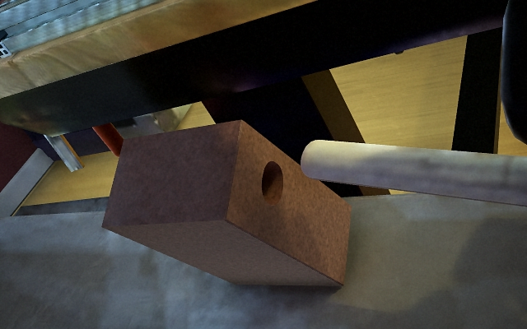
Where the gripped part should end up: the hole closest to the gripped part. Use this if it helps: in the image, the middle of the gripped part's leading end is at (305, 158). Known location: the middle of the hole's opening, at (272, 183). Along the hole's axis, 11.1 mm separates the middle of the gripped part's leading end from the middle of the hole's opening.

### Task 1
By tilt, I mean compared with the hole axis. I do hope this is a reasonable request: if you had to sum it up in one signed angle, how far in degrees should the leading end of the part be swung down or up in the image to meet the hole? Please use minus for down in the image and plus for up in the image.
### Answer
-11°

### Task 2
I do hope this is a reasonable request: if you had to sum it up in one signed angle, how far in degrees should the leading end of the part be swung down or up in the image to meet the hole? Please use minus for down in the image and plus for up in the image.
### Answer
-11°

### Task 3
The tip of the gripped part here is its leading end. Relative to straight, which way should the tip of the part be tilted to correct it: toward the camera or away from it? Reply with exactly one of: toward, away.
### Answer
toward

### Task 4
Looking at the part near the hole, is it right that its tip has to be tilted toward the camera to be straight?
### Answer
Yes

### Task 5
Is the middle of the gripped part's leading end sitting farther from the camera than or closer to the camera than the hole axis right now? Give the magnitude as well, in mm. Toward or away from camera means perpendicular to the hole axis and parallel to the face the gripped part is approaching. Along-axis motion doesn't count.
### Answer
Farther, 0.8 mm

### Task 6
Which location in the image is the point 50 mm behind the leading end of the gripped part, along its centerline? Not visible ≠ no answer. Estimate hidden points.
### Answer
(485, 177)

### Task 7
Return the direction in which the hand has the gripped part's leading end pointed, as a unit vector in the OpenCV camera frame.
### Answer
[-0.80, -0.09, 0.60]

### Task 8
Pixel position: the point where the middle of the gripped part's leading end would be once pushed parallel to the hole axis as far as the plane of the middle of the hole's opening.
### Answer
(272, 162)
